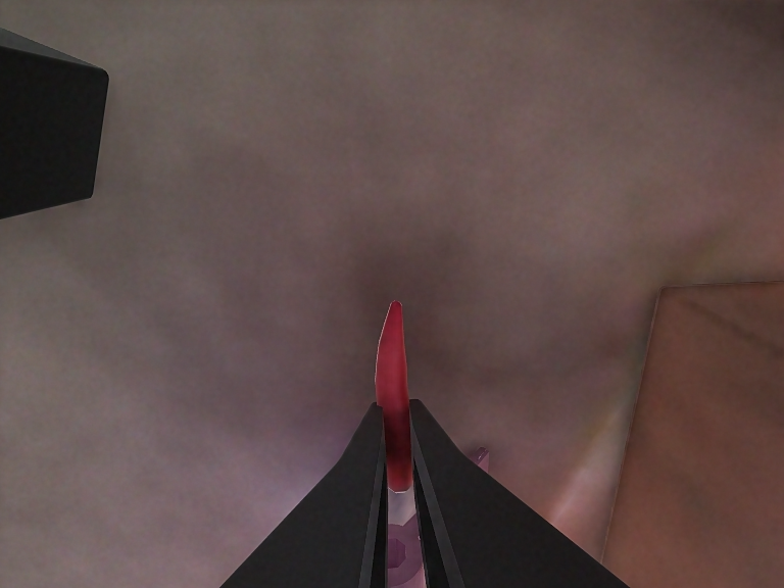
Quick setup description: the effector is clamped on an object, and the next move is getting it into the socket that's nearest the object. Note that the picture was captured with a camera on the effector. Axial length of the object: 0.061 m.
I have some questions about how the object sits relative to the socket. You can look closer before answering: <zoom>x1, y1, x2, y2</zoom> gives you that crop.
<zoom>300, 288, 600, 588</zoom>
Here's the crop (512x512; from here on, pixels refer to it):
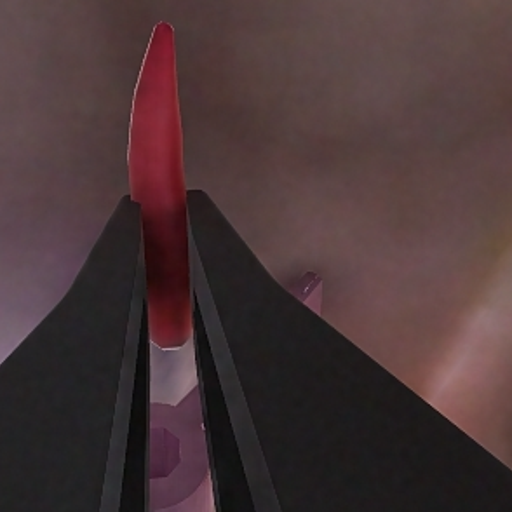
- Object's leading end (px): (170, 341)
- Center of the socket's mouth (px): (154, 452)
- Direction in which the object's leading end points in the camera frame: [0.05, 0.91, 0.40]
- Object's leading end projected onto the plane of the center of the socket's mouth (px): (176, 466)
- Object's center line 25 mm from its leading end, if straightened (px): (165, 223)

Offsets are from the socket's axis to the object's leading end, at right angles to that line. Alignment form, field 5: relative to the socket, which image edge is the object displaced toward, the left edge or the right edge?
Right edge

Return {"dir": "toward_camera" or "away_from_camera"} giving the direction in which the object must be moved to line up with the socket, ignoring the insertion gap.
{"dir": "away_from_camera"}

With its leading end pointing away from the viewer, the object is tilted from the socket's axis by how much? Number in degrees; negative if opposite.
2

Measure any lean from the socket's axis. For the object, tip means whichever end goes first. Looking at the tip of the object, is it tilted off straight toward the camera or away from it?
Away

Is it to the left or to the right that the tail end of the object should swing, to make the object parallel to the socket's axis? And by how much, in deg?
1° right
